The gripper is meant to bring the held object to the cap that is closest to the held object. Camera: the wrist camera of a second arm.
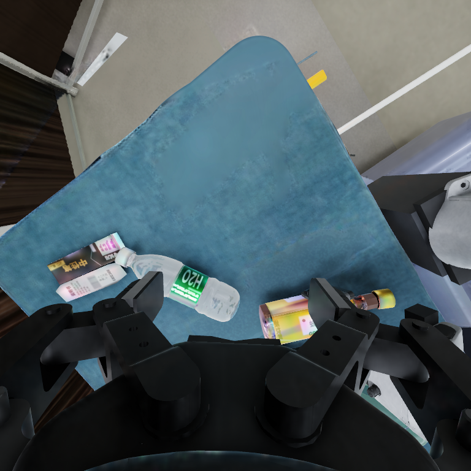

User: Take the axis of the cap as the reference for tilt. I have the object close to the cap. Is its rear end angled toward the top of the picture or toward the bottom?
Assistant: Bottom

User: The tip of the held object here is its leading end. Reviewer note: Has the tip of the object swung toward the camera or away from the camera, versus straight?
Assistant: The tip has swung 7.2° away from the camera.

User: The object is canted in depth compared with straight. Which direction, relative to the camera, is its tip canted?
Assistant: Away from the camera

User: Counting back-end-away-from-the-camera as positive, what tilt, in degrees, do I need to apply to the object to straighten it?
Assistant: 7.2 degrees
